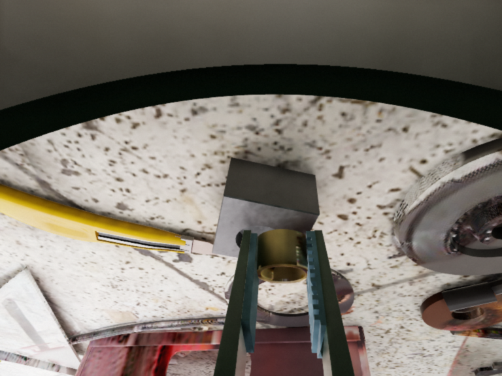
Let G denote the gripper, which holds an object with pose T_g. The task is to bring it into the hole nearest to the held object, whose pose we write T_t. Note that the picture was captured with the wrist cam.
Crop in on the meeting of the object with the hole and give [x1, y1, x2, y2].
[200, 170, 380, 350]
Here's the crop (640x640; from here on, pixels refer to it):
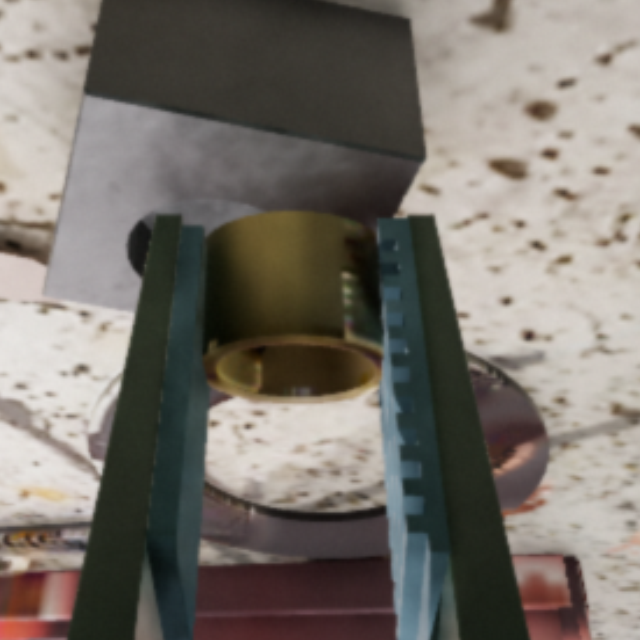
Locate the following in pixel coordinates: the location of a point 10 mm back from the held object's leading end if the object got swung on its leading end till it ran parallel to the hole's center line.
[293, 313]
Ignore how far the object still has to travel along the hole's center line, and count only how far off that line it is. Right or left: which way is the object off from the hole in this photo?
It's off to the right.
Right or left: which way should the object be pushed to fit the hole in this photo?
It should be pushed to the left.
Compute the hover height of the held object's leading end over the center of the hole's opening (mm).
9.4
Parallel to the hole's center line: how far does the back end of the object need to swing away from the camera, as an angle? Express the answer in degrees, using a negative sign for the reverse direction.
-12
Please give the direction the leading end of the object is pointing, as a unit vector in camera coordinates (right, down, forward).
[0.05, -0.81, 0.58]
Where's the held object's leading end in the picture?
[293, 253]
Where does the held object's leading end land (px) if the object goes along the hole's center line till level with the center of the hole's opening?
[293, 202]
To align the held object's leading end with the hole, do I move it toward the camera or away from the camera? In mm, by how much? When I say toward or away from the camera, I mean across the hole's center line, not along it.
13.5 mm away
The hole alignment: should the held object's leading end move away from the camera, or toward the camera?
Away
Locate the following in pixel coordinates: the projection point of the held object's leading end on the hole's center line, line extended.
[211, 305]
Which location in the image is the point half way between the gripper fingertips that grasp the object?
[294, 281]
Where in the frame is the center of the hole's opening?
[214, 255]
